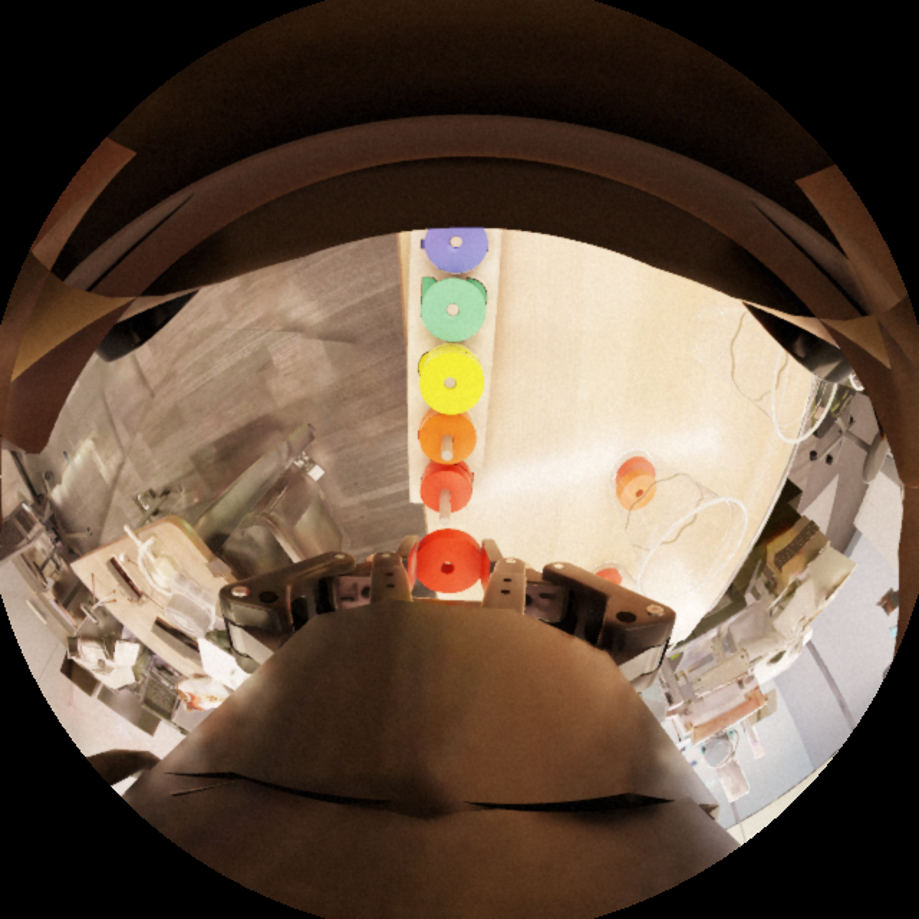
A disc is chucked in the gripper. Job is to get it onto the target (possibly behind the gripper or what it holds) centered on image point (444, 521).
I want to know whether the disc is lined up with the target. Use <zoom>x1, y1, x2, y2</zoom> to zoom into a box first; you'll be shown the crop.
<zoom>380, 510, 530, 660</zoom>
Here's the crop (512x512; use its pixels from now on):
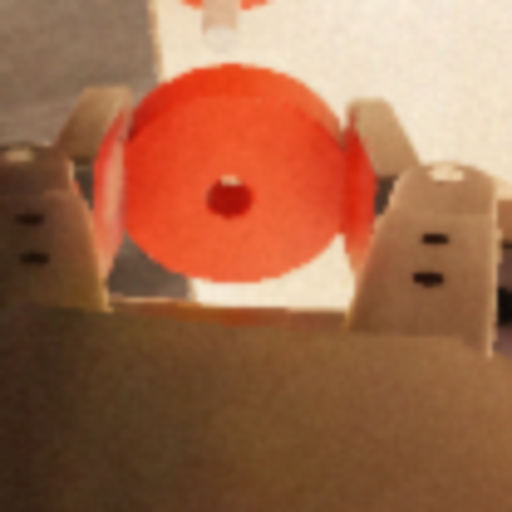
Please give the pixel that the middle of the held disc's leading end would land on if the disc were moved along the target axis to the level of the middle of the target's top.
(232, 39)
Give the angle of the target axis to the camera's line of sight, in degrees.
40°
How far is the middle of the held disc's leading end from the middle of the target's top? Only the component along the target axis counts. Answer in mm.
31.0 mm
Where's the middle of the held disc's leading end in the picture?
(234, 159)
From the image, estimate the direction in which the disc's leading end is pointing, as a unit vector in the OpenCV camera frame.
[-0.01, -0.29, 0.96]
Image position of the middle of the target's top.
(220, 41)
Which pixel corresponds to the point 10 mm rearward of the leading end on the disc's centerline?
(233, 195)
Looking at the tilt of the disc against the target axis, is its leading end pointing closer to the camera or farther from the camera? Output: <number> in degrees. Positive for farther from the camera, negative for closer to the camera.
12
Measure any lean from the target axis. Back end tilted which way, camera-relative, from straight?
Toward the camera.
